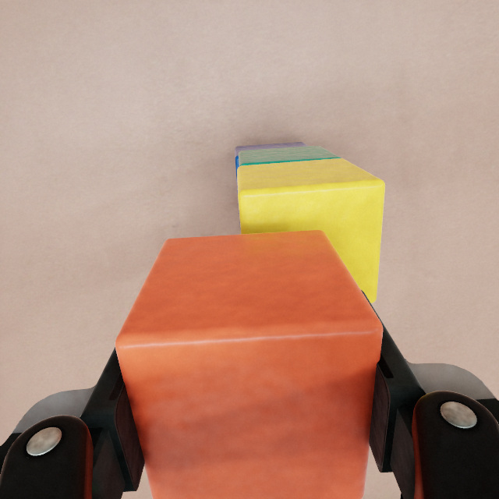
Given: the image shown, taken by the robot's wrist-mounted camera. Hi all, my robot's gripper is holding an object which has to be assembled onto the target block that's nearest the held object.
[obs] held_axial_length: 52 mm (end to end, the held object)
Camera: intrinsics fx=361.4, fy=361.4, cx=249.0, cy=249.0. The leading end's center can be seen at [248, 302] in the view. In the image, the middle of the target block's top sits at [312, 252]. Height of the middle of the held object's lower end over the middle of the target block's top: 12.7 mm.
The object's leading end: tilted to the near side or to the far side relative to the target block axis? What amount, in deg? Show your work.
If it were straight, the object would be seen about 31° from end-on
It's seen about 32° from end-on
Its rear end leans 32 - 31 = 1° to the far side, so its leading end points to the near side
=> Near side, 1 degree

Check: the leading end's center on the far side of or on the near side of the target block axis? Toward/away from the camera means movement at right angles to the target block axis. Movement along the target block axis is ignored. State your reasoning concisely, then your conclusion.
Leading end at [248, 302], target block at [312, 252]
Gap along the axis ≈ 12.7 mm
Pushed straight on, it lands at [247, 284]
Its miss has a component of 14.3 px to the far side
Scale that way ≈ 2.46 px/mm
Offset = 14.3 / 2.46 = 5.8 mm
=> Far side

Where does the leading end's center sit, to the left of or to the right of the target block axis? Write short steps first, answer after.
Leading end at [248, 302], target block at [312, 252]
Gap along the axis ≈ 12.7 mm
Pushed straight on, it lands at [247, 284]
Its miss has a component of 71.0 px left
Scale that way ≈ 2.75 px/mm
Offset = 71.0 / 2.75 = 25.8 mm
=> Left

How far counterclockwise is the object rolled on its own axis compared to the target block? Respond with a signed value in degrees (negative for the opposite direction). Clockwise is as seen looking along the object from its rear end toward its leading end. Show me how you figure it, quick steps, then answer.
Across its leading end, its midline runs from [175, 306] to [322, 297]
Matched to the target block, that would run from [175, 307] to [322, 296]
So it's rolled about 1° clockwise
=> -1

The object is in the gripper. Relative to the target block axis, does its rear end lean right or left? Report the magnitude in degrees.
Left, 1 degree

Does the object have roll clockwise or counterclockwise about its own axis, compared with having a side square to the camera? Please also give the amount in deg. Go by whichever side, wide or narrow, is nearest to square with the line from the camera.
Counterclockwise, 1 degree
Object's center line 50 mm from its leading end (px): [254, 427]
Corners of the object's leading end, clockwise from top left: [164, 236], [324, 227], [320, 357], [184, 365]
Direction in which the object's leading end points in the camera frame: [-0.03, -0.40, 0.92]
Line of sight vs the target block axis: 26 degrees
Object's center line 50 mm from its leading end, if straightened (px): [257, 425]
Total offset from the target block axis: 26.5 mm
